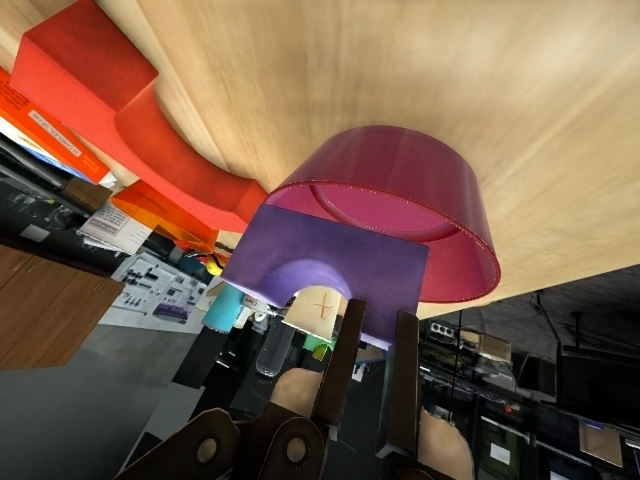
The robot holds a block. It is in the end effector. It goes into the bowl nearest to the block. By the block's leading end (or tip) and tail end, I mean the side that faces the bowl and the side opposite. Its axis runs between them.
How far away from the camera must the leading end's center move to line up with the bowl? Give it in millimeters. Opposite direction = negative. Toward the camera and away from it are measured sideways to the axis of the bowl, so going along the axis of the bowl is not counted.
14.8

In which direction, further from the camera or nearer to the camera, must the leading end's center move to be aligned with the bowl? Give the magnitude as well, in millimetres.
14.8 mm further

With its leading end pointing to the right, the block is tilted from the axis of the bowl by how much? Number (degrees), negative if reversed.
-1

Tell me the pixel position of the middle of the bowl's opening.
(362, 258)

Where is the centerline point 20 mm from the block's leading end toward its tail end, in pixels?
(325, 277)

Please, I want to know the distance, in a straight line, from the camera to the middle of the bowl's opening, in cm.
12.9 cm

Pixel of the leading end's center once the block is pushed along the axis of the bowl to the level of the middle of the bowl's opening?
(340, 238)

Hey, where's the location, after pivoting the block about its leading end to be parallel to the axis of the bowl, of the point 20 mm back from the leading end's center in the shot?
(324, 277)
